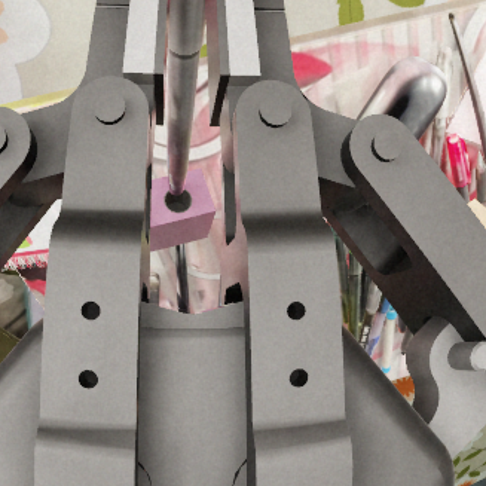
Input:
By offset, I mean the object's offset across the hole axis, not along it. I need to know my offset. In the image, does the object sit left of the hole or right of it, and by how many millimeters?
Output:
Left of it, 2 mm

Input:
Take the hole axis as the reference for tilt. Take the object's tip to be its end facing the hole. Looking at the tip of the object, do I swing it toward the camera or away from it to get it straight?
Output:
Toward

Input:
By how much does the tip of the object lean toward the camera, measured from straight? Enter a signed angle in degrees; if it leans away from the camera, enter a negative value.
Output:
-4.5°
